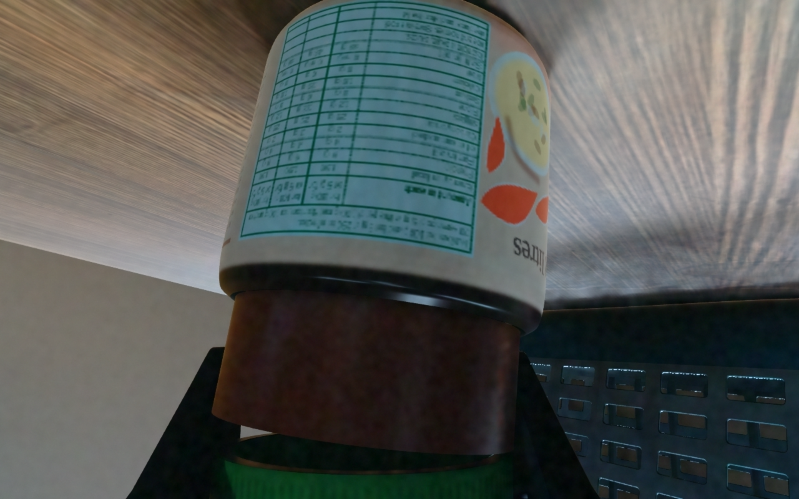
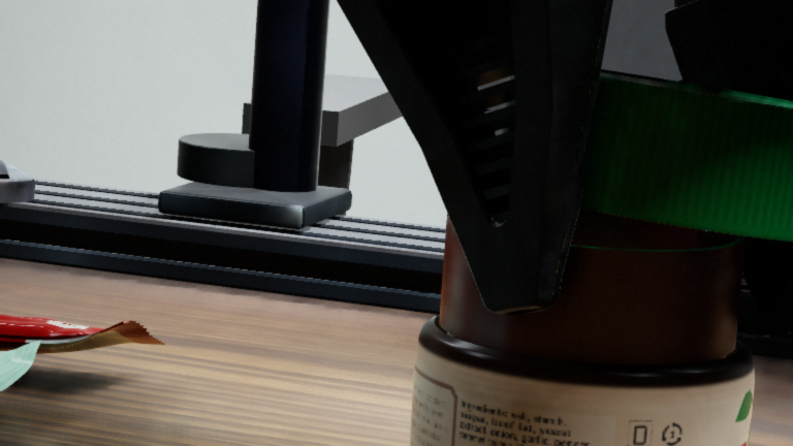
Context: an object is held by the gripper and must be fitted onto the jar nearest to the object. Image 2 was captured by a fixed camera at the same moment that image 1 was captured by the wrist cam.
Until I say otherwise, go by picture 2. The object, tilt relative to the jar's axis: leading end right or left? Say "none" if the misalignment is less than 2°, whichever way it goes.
Left
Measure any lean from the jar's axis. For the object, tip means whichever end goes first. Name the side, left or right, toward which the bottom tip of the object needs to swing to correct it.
right
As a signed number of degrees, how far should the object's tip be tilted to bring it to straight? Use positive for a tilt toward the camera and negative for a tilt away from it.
-4°
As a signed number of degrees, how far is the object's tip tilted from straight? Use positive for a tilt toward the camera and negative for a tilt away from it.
+4°
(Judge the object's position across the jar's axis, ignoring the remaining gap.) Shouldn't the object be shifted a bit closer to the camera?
No
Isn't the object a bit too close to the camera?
Yes
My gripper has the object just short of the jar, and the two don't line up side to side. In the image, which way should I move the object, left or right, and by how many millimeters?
Left, 13.1 mm
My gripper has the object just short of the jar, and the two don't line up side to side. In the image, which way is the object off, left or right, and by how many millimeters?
Right, 13.1 mm
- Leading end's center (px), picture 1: (365, 444)
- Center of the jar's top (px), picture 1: (364, 425)
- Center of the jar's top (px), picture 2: (595, 225)
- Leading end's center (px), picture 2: (664, 210)
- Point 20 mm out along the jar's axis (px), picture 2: (603, 124)
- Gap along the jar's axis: 5.9 mm
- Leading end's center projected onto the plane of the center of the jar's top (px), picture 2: (662, 241)
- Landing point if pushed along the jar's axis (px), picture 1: (368, 418)
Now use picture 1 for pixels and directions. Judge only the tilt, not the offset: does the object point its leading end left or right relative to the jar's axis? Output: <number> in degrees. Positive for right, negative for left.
-6
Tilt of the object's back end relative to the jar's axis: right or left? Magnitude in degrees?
6° right
